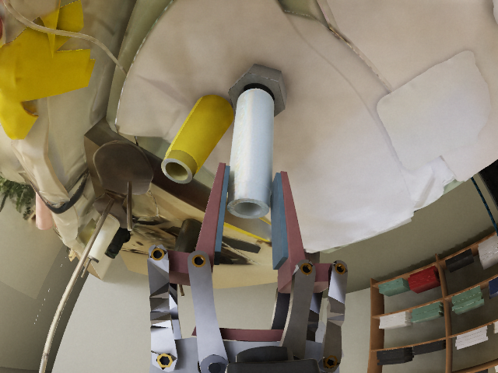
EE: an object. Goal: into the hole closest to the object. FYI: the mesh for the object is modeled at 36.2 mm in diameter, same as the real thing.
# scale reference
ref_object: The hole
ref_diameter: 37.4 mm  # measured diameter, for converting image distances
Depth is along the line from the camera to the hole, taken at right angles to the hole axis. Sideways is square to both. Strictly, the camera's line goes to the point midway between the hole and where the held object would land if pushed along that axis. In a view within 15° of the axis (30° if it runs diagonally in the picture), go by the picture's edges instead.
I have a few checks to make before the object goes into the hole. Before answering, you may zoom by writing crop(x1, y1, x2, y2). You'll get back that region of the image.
crop(140, 40, 320, 220)
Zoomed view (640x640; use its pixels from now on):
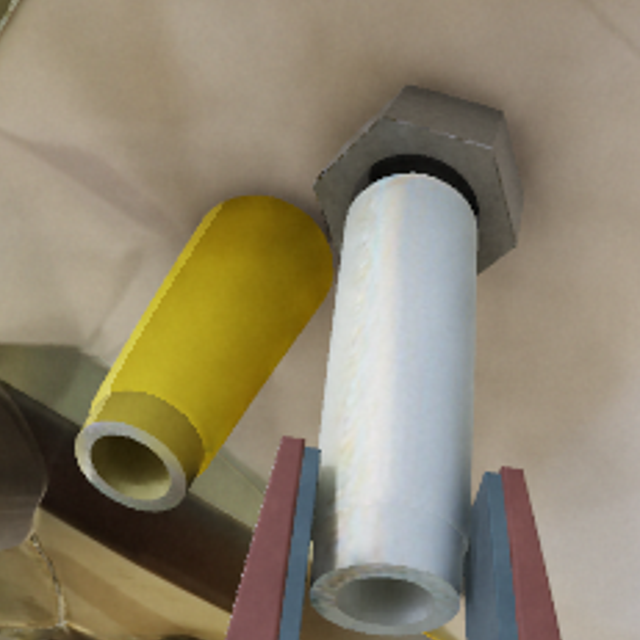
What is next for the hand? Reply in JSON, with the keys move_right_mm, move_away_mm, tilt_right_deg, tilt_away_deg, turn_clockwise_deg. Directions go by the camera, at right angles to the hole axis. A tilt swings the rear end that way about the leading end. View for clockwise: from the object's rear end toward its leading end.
{"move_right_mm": -0.5, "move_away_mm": -0.6, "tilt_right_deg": -10, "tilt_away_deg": -5, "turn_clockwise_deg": 0}
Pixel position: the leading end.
x=411, y=223
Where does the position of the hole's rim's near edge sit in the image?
x=438, y=159
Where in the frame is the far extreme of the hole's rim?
x=391, y=265
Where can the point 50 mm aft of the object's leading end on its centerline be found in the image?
x=403, y=340
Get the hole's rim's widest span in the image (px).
131 px
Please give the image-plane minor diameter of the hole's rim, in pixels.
114 px
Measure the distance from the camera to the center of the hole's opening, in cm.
22.5 cm
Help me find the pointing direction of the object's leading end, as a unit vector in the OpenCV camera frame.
[0.06, -0.82, 0.56]
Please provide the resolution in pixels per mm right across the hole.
3.5
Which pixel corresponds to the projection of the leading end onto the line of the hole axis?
x=410, y=221
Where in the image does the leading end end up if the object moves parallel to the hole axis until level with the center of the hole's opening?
x=414, y=216
